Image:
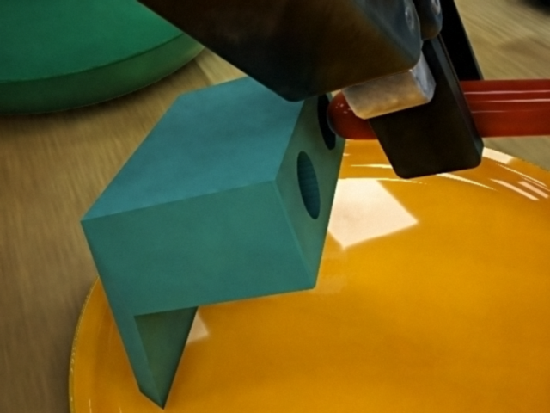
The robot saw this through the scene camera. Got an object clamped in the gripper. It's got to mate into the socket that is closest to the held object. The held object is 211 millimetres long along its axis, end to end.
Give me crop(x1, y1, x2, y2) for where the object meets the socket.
crop(280, 0, 550, 270)
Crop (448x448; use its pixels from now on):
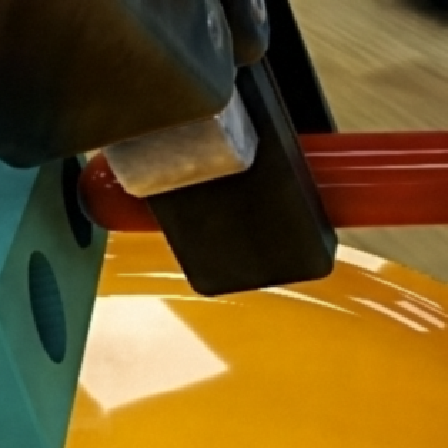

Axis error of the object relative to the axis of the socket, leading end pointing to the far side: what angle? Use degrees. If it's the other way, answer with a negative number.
5

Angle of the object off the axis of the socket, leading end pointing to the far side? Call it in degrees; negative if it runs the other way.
5

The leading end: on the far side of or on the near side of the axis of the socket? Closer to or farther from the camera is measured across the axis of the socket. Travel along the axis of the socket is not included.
far side

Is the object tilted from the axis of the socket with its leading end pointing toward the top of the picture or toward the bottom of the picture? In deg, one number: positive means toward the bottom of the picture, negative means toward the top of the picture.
-11

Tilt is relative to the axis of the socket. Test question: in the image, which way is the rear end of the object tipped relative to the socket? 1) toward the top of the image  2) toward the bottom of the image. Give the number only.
2

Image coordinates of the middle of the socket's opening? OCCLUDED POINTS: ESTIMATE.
[77, 200]

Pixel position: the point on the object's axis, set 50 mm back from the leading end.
[410, 177]

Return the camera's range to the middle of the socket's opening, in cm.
17.4 cm

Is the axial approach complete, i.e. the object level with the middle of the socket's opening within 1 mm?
yes

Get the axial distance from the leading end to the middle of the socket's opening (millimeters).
0.4 mm

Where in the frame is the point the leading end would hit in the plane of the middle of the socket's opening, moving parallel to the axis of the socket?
[78, 188]

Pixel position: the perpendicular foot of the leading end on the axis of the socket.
[80, 199]

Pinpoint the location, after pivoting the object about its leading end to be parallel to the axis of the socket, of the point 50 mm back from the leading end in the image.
[404, 109]
